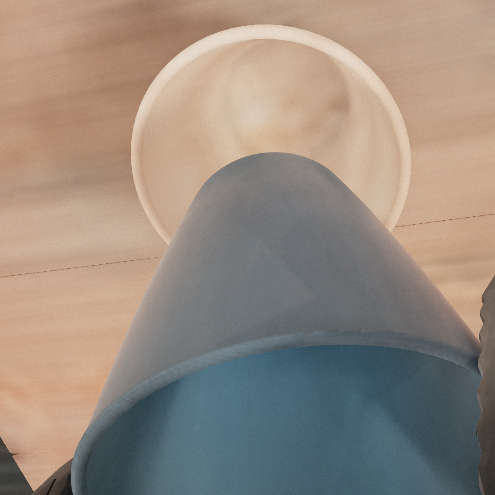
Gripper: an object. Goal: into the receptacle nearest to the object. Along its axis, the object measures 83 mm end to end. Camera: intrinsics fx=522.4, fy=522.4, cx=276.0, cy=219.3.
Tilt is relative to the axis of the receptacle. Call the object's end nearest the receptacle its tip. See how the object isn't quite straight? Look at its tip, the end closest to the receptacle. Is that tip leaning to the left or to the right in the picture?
Left
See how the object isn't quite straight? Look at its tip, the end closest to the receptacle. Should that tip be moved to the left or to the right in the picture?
Right
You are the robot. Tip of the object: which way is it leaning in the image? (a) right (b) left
b
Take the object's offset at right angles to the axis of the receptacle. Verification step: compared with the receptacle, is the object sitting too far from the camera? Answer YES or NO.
YES
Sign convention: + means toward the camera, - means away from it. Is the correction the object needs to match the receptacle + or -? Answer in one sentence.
The correction is +.
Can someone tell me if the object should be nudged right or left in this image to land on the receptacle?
It should be nudged left.
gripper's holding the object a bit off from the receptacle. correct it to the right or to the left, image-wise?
to the left
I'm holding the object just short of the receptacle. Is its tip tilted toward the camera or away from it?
Toward the camera.
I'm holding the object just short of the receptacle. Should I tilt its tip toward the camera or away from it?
Away from the camera.
